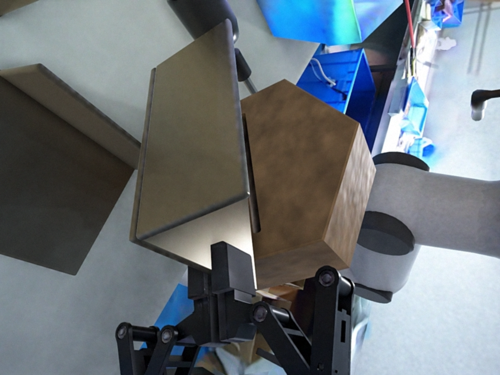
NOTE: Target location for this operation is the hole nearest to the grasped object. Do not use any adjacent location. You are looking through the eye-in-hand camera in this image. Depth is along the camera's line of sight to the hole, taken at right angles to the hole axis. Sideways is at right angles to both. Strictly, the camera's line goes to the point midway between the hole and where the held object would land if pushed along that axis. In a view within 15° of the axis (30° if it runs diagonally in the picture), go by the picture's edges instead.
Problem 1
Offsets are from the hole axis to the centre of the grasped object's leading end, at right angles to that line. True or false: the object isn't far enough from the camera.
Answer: True
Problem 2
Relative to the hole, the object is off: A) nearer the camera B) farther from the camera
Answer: A
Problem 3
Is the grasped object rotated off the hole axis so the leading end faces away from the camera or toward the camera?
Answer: Toward
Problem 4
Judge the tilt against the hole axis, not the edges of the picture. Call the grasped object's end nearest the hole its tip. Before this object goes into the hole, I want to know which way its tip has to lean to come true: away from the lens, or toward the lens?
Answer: Away from the lens
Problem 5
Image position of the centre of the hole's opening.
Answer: (248, 166)
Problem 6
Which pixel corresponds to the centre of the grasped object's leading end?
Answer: (247, 213)
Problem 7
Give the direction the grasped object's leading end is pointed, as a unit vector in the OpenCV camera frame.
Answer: [0.52, 0.45, 0.73]
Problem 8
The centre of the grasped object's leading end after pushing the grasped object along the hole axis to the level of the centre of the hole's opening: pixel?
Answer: (249, 215)
